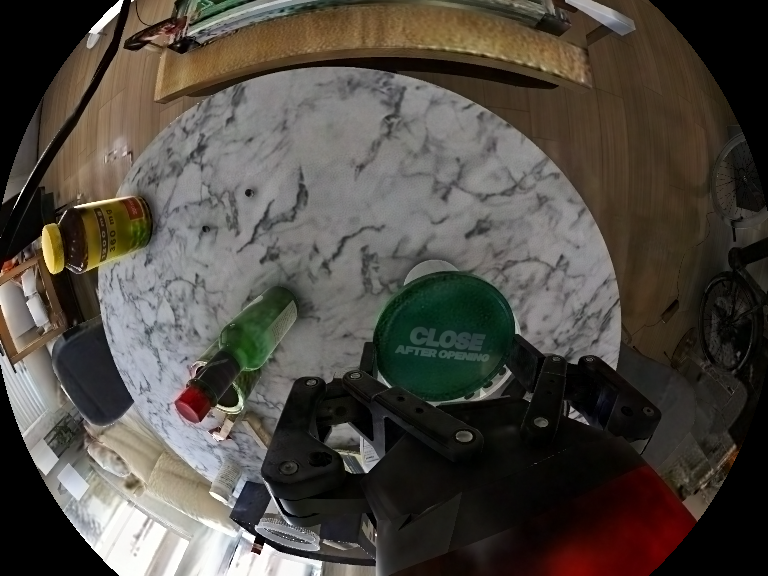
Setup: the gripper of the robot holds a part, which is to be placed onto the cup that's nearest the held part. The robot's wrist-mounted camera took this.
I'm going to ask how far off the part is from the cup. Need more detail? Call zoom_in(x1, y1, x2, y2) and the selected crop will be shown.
zoom_in(270, 120, 630, 480)
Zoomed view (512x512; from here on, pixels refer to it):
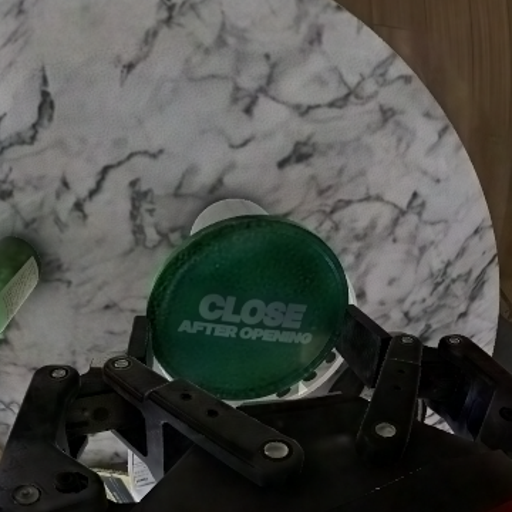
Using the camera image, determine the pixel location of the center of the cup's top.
[259, 339]
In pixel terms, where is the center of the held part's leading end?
[249, 314]
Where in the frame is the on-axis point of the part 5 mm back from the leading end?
[251, 320]
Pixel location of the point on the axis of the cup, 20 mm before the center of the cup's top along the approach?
[266, 367]
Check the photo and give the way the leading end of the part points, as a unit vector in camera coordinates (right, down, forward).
[0.01, -0.32, 0.95]
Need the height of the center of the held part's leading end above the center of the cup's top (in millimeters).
4
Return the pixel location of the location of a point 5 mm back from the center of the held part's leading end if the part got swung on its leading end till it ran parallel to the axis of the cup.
[250, 320]
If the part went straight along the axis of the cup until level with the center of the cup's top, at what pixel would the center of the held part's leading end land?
[247, 308]
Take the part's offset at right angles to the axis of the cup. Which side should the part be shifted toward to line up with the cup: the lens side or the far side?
the far side
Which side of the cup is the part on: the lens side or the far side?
the lens side
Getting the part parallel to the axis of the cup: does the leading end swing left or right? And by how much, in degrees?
3.6° right
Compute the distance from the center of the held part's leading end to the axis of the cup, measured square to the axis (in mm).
18
